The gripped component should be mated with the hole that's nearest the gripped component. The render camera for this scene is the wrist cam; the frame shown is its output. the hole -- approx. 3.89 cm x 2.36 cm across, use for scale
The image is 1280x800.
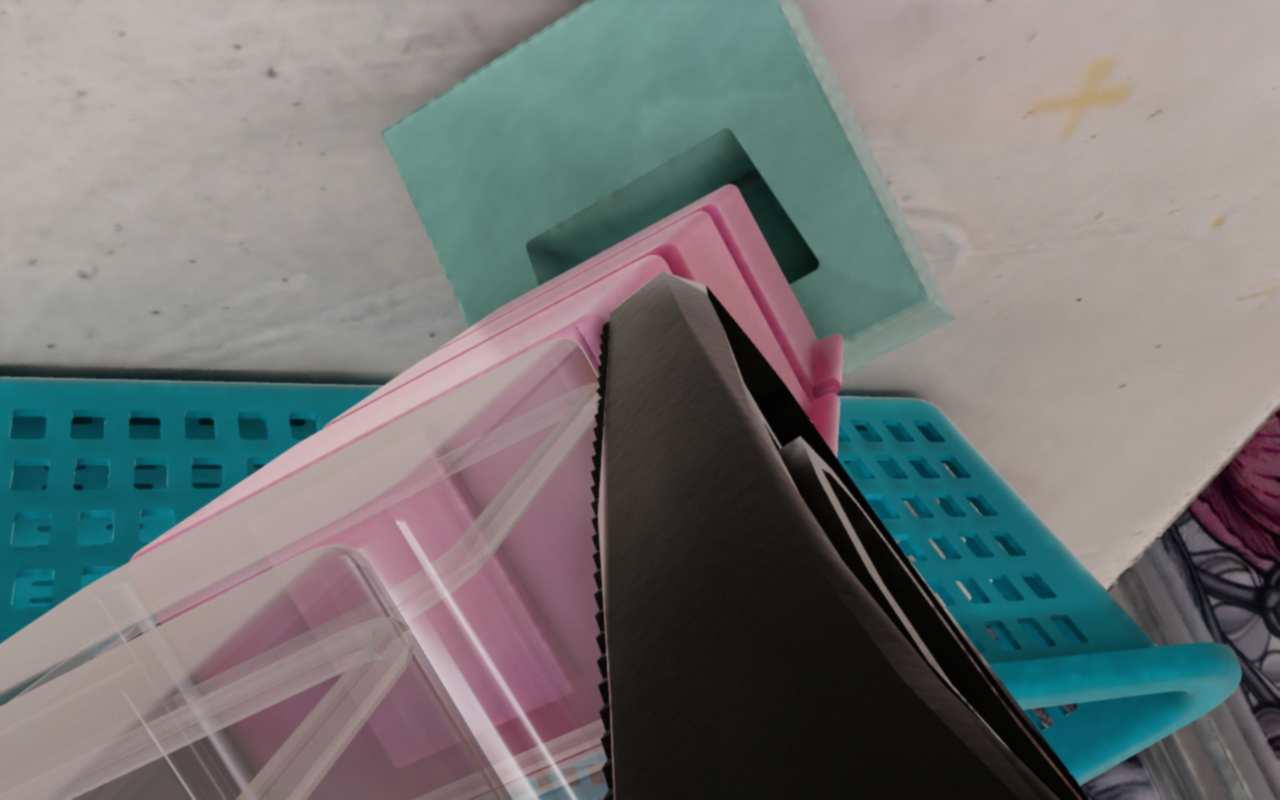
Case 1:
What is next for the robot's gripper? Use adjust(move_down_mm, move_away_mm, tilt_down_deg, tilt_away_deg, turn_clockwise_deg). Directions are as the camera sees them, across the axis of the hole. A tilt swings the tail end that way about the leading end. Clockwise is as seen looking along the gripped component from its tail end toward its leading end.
adjust(-8.8, 10.4, -12, 12, -1)

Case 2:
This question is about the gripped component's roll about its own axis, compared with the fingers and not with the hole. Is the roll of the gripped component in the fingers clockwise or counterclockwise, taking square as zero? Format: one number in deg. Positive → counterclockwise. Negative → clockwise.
-6.1
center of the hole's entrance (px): (660,259)
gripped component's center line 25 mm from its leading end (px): (620,378)
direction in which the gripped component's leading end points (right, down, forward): [0.16, -0.25, 0.95]
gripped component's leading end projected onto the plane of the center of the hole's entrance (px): (712,339)
